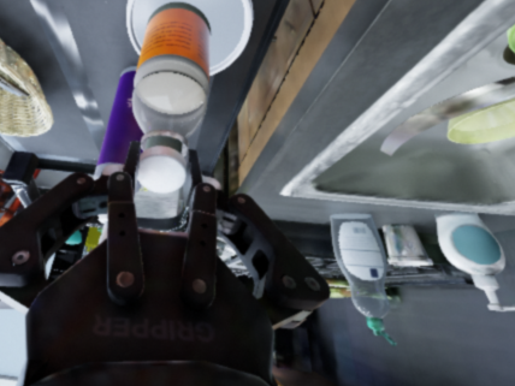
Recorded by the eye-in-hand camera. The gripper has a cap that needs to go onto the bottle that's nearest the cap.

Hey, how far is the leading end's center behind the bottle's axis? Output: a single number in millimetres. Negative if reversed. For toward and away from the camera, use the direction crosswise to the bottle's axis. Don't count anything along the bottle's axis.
-0.2
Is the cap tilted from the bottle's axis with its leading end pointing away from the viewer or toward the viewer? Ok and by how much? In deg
23.0 deg away
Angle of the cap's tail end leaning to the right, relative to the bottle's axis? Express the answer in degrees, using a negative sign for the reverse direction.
0.0
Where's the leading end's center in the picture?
(161, 166)
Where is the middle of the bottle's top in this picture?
(164, 148)
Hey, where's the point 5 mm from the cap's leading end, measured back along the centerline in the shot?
(161, 171)
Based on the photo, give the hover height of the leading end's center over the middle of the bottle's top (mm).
14.3
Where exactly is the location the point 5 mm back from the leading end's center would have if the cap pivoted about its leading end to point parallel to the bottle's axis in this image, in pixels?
(161, 173)
